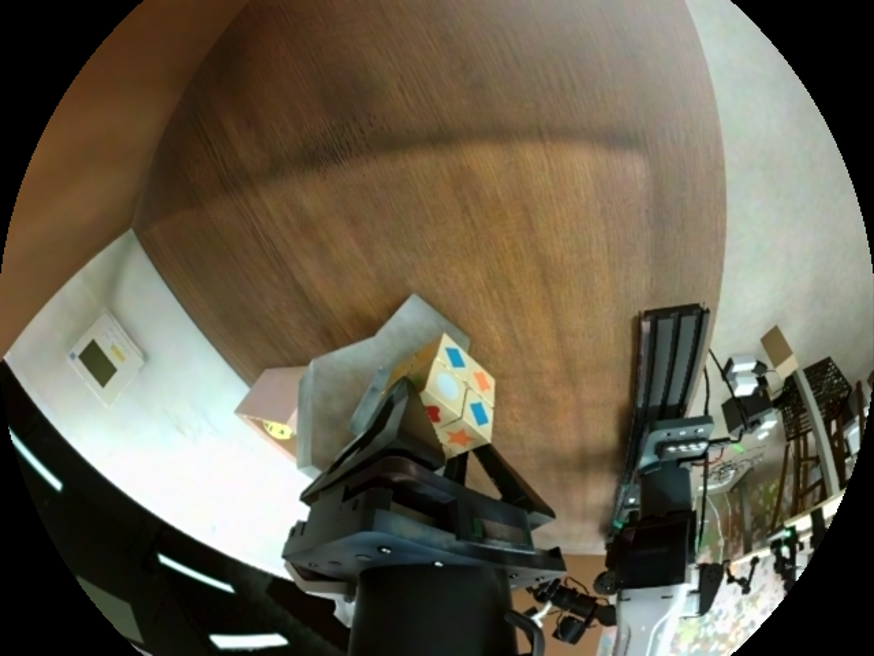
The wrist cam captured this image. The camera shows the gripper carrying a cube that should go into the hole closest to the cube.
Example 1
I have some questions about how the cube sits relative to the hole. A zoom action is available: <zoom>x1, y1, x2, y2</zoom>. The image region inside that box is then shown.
<zoom>290, 260, 510, 480</zoom>
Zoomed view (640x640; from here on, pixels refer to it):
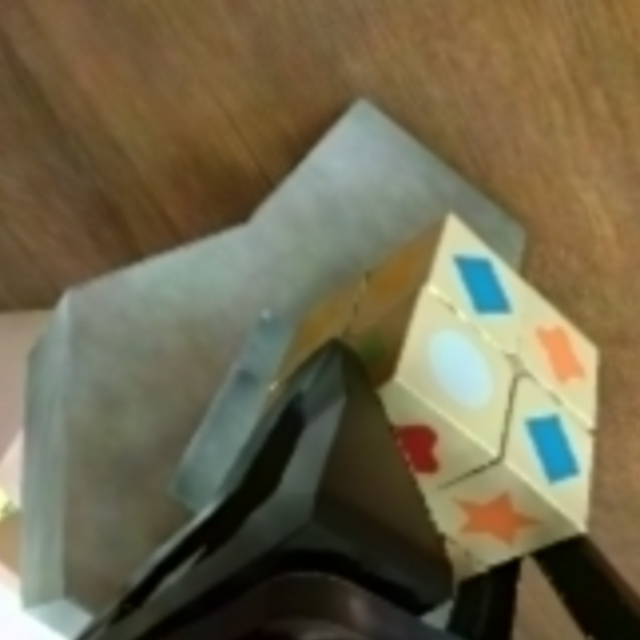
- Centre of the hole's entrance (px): x=310, y=457
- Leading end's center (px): x=350, y=455
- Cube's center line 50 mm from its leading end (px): x=517, y=363
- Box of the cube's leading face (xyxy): [227, 316, 445, 600]
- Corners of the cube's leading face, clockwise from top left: x=300, y=316, x=445, y=435, x=406, y=600, x=227, y=478
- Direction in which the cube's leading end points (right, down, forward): [-0.69, 0.52, 0.51]
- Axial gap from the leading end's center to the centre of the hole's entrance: 8.4 mm
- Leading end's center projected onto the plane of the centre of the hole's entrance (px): x=332, y=463
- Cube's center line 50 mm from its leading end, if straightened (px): x=489, y=389
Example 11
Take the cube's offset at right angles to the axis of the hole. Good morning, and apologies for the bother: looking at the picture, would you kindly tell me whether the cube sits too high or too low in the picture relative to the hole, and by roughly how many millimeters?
Too low, by 3.5 mm
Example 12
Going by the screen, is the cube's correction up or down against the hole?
The correction is up on the screen.
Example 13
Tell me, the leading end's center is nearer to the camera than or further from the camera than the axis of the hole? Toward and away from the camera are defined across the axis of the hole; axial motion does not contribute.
Further
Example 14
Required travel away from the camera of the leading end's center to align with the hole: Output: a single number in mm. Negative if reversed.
-4.6
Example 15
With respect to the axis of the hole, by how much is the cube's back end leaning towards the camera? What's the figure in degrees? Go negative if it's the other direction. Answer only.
-13
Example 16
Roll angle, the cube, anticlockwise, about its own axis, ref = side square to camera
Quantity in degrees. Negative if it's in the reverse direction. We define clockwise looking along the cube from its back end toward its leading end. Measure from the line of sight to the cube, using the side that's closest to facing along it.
33
